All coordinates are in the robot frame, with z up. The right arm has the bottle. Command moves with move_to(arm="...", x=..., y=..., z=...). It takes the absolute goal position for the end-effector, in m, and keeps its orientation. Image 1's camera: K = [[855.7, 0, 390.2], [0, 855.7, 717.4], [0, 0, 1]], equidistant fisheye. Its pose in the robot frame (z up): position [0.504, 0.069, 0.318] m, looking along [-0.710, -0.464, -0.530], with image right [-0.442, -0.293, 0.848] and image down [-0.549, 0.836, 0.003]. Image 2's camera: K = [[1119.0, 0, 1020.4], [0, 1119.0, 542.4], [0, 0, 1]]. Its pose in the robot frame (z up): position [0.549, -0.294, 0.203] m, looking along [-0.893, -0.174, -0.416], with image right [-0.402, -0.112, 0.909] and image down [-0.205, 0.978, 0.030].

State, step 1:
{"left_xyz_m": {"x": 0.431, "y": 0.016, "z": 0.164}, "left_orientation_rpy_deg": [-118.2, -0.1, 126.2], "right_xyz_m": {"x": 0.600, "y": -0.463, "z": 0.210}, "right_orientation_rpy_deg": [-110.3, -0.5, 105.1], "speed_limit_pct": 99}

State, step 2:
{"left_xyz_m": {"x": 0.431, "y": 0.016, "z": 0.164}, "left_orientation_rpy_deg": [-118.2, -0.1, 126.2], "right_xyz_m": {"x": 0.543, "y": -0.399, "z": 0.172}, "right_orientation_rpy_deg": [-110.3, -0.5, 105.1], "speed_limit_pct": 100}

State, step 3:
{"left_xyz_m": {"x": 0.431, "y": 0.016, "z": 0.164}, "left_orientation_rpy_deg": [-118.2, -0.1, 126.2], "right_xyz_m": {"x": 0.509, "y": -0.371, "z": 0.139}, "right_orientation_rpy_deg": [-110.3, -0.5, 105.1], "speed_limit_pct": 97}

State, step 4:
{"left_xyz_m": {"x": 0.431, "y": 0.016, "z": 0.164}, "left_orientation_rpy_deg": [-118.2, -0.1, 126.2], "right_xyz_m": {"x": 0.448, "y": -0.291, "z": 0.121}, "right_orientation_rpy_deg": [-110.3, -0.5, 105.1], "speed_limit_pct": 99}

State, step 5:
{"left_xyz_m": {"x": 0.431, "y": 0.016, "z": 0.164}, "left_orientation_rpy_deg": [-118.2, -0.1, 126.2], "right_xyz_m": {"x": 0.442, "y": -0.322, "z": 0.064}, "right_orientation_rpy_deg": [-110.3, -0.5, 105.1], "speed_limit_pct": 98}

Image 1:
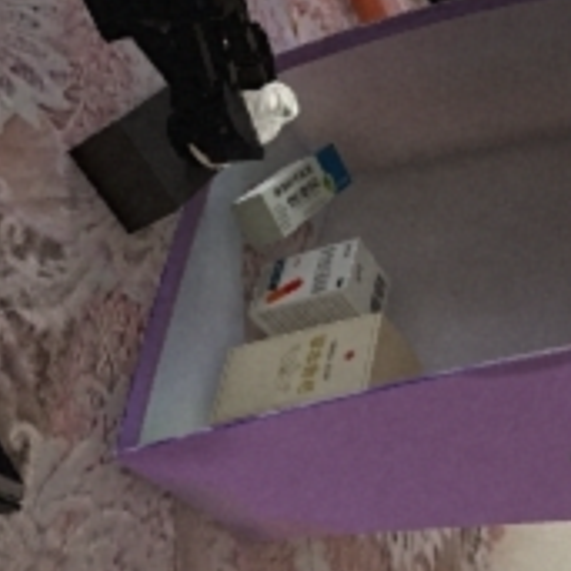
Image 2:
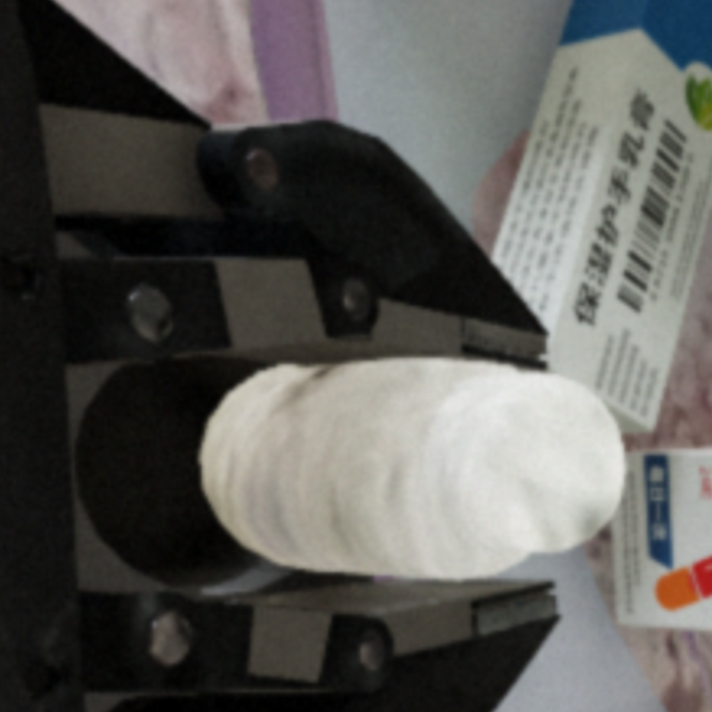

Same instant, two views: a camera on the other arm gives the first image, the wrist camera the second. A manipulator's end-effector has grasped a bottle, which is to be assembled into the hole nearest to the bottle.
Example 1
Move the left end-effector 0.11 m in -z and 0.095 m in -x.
move_to(arm="left", x=0.336, y=0.016, z=0.054)
